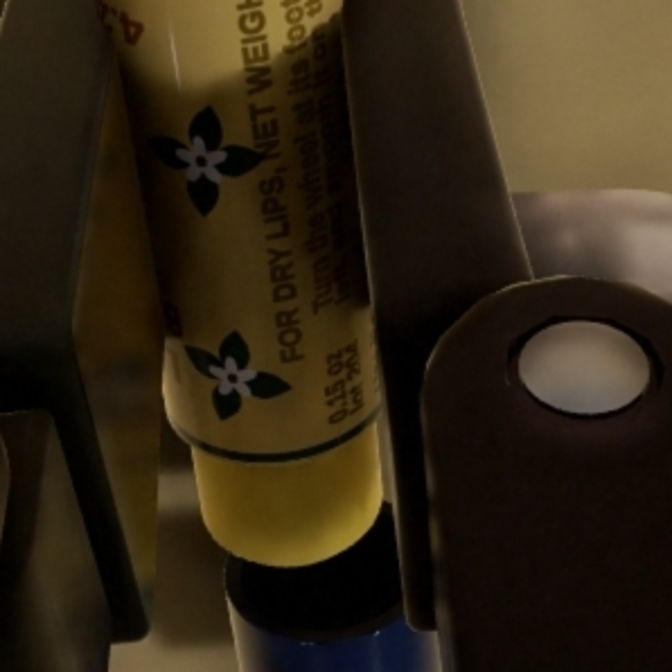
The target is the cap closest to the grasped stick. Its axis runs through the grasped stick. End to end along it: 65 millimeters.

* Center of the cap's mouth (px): (328,562)
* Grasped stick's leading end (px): (293,512)
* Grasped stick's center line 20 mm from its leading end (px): (265,291)
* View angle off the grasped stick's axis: 46.5°
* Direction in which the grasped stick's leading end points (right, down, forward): [0.11, 0.90, 0.43]
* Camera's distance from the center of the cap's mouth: 11.0 cm
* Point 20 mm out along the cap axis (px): (299,335)
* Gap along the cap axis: 3.7 mm
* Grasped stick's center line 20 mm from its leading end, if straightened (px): (261,281)
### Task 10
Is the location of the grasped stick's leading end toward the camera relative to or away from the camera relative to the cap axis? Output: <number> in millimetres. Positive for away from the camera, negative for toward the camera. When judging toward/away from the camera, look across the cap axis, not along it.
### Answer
1.6
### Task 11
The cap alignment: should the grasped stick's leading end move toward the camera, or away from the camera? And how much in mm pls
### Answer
Toward, 1.6 mm
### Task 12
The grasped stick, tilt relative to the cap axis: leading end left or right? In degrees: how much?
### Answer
Left, 0.5°
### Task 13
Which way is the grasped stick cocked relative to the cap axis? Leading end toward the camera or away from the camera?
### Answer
Away
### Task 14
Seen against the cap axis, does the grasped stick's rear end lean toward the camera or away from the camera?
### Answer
Toward
